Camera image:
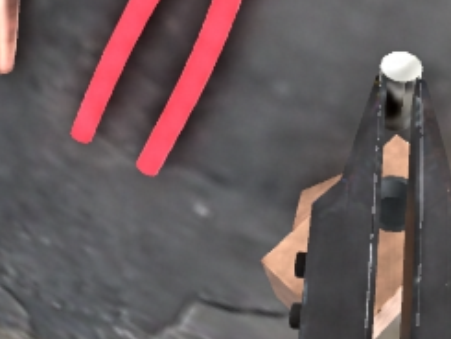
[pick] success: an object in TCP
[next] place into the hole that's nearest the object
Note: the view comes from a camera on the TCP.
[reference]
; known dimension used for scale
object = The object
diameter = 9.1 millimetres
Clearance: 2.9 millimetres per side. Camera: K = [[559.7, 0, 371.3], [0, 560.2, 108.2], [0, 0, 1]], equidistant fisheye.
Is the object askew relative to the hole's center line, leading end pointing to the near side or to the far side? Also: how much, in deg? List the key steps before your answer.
Leading end at [394, 116]
10 mm back along its center line: [398, 89]
If it were straight, that would be at [397, 91]
The difference has a component of 1.9 px to the far side
At about 3.43 px/mm, that's 1.9 / 3.43 = 0.6 mm
Its tail end leans asin(0.6 / 10) = 3° that way, so its leading end points to the near side
Answer: Near side, 3°

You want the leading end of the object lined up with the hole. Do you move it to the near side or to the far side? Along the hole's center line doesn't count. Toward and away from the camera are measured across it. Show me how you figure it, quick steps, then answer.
Leading end at [394, 116], hole at [393, 203]
Gap along the axis ≈ 33.1 mm
Pushed straight in, it lands at [387, 181]
Its miss has a component of 21.0 px to the far side
Scale that way ≈ 3.05 px/mm
Offset = 21.0 / 3.05 = 6.9 mm
Answer: Near side

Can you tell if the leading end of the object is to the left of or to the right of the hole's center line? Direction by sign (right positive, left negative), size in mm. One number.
-2.5

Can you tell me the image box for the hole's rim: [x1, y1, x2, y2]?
[368, 180, 419, 226]

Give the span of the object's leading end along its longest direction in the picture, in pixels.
37 px

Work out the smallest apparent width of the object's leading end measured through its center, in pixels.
28 px

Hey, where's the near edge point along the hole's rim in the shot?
[390, 226]

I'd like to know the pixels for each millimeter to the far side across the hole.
3.1

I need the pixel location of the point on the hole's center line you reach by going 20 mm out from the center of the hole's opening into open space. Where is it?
[398, 168]

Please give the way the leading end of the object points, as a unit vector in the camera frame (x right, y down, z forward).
[-0.05, 0.63, 0.78]

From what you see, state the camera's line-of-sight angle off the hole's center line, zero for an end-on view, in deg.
27°

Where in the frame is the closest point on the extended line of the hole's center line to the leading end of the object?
[402, 141]

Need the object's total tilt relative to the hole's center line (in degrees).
3°
